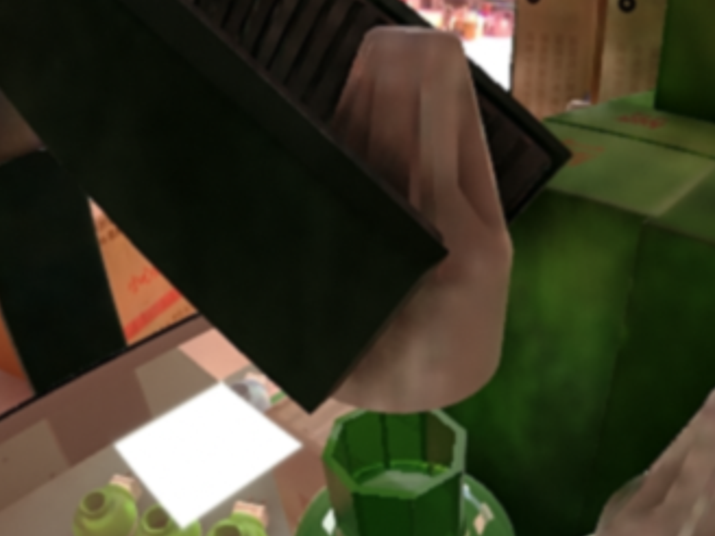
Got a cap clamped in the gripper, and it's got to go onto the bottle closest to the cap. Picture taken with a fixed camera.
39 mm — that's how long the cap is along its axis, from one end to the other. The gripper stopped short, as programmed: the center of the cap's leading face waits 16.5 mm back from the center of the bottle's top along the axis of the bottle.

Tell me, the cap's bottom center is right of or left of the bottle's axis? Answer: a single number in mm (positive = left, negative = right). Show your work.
Bottom at (396, 344), bottle at (394, 444)
Gap along the axis ≈ 16.5 mm
Pushed straight on, it lands at (401, 436)
Its miss has a component of 7.9 px right
Scale that way ≈ 6.82 px/mm
Offset = 7.9 / 6.82 = 1.2 mm
=> -1.2

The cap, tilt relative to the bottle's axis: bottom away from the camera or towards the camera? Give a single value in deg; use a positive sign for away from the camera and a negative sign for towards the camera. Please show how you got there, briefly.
If it were straight, the cap would be seen about 56° from end-on
It's seen about 54° from end-on
Its upper end leans 56 - 54 = 2° towards the camera, so its bottom points away from the camera
=> 2

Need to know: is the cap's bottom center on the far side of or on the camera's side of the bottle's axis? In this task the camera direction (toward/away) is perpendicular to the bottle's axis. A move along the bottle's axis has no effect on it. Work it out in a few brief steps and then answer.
Bottom at (396, 344), bottle at (394, 444)
Gap along the axis ≈ 16.5 mm
Pushed straight on, it lands at (401, 436)
Its miss has a component of 7.4 px away from the camera
Scale that way ≈ 4.71 px/mm
Offset = 7.4 / 4.71 = 1.6 mm
=> far side

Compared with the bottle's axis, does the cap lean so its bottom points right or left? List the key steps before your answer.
Bottom at (396, 344)
30 mm back along its center line: (407, 113)
If it were straight, that would be at (390, 111)
The difference has a component of 16.7 px right
At about 9.34 px/mm, that's 16.7 / 9.34 = 1.8 mm
Its upper end leans asin(1.8 / 30) = 3° that way, so its bottom points left
=> left

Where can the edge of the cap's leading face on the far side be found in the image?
(393, 291)

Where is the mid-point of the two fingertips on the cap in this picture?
(438, 245)

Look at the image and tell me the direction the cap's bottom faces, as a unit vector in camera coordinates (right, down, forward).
[-0.11, 0.84, 0.53]
